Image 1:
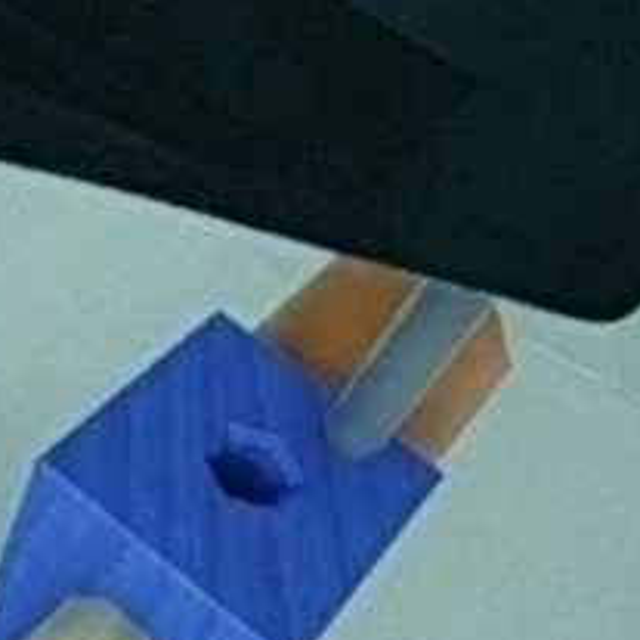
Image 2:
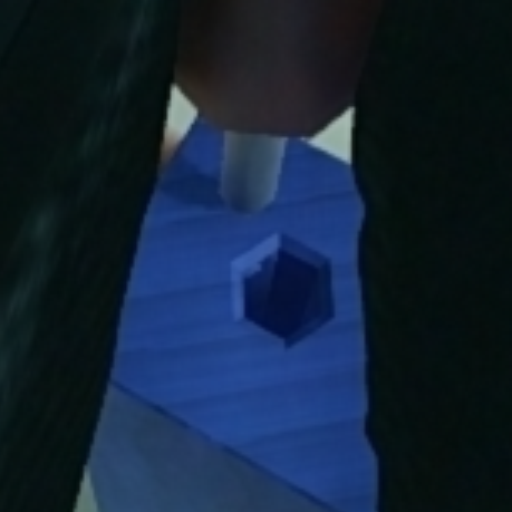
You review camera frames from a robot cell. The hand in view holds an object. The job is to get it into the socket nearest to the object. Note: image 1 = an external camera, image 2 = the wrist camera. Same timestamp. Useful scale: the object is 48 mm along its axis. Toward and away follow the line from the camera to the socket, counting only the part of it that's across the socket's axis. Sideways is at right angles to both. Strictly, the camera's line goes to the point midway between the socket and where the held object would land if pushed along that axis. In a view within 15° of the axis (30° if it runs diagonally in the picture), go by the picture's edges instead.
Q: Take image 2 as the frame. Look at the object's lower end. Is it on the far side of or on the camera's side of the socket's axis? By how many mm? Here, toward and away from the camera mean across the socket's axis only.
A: far side, 5 mm
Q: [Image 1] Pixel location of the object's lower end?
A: (337, 453)
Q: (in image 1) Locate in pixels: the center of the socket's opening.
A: (252, 466)
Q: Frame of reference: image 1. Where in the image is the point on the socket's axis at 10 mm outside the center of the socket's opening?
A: (308, 374)
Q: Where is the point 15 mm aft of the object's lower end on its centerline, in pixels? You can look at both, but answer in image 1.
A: (442, 311)
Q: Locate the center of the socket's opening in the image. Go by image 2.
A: (283, 289)
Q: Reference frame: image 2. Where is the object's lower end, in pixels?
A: (245, 201)
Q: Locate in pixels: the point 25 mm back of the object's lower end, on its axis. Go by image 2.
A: (271, 30)
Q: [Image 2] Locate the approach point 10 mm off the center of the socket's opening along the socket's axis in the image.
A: (295, 241)
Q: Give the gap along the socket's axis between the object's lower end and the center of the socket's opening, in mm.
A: 1 mm
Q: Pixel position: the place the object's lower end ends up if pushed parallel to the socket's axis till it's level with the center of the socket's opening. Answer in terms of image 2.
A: (244, 206)
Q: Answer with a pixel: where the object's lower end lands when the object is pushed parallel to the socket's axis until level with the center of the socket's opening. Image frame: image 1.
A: (331, 462)
